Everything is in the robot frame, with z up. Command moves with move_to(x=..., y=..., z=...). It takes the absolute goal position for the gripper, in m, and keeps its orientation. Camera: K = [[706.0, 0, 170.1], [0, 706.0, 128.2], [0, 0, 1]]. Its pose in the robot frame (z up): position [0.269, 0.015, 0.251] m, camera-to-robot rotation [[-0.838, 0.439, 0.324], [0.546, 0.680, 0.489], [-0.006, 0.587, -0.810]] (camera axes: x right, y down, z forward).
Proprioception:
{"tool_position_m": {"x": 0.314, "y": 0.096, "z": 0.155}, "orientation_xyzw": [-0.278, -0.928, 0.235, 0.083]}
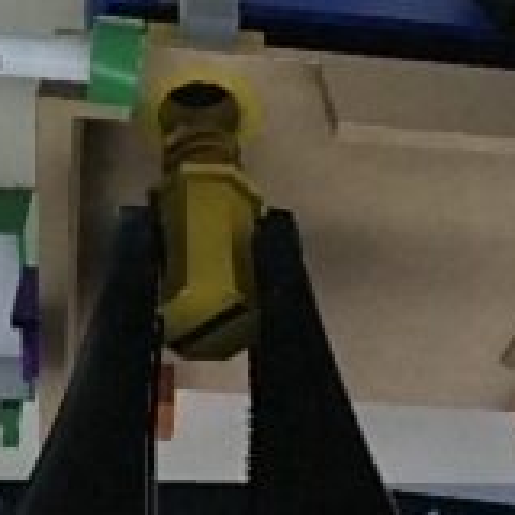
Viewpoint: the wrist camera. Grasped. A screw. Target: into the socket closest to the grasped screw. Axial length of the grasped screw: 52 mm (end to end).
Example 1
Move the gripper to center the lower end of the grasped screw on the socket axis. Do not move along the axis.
move_to(x=0.311, y=0.090, z=0.155)
